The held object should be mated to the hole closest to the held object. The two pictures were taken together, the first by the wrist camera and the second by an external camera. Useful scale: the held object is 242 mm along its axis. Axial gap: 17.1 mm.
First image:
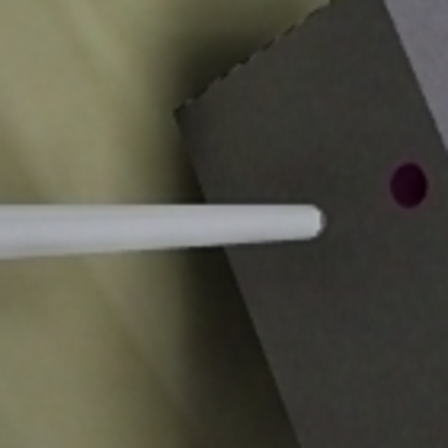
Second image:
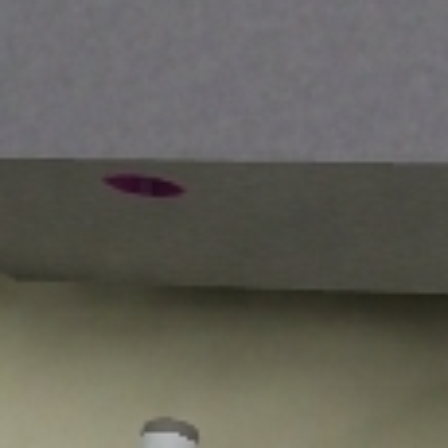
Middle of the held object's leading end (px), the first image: (311, 221)
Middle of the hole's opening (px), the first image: (408, 185)
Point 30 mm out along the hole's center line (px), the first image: (234, 189)
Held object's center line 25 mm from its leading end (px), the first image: (191, 225)
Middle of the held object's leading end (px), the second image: (171, 427)
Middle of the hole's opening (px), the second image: (144, 185)
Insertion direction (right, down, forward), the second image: [0.16, -0.94, 0.31]
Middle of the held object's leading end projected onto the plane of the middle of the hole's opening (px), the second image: (200, 193)
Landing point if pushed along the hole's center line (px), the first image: (409, 218)
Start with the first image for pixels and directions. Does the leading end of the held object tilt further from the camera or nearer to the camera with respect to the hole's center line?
Further
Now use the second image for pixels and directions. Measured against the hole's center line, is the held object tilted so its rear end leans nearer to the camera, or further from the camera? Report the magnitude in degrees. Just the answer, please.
11° nearer
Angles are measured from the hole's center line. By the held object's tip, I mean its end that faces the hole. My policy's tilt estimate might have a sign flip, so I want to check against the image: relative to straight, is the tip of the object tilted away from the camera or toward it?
The tip is tilted away from the camera.
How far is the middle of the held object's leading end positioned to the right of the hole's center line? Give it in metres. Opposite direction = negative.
0.0040
